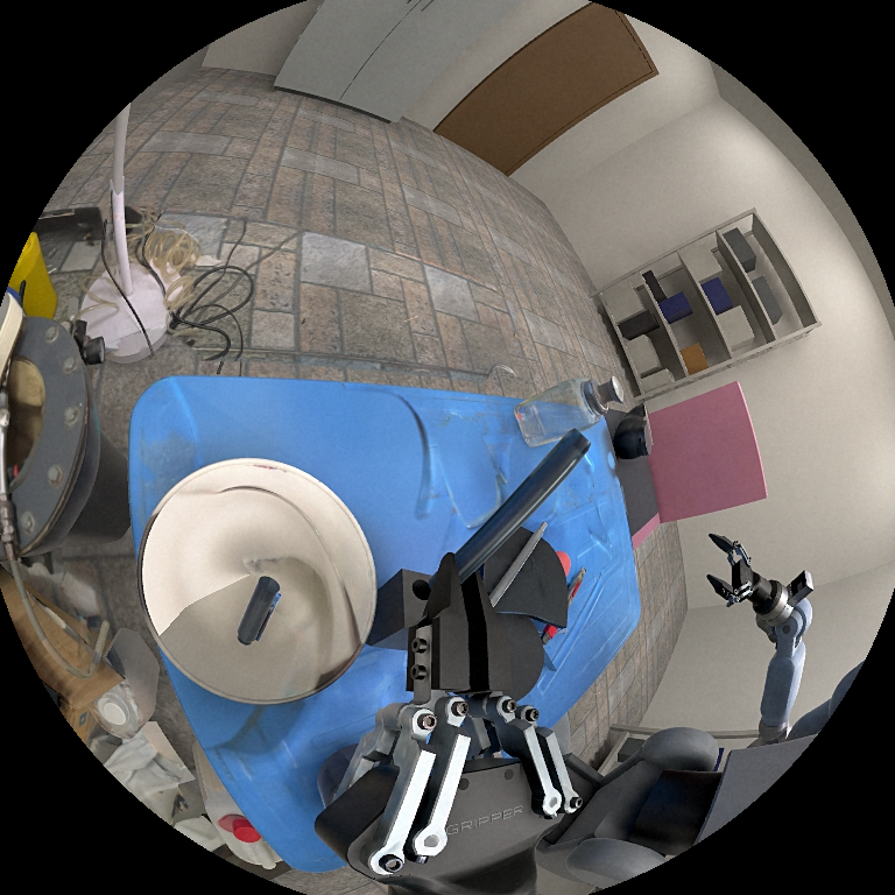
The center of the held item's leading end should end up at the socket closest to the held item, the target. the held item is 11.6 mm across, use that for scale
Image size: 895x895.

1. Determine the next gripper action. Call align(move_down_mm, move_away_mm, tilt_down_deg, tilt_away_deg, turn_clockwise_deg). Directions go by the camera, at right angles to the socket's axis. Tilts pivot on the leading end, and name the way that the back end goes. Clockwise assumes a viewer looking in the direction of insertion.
align(-3.7, 14.2, 6, -12, 0)
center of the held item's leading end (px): [438, 586]
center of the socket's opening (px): [422, 589]
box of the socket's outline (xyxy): [412, 579, 432, 600]
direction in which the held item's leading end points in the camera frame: [-0.60, 0.75, 0.28]
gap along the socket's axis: 27.7 mm
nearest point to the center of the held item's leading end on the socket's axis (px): [451, 568]
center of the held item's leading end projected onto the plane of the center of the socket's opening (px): [409, 607]
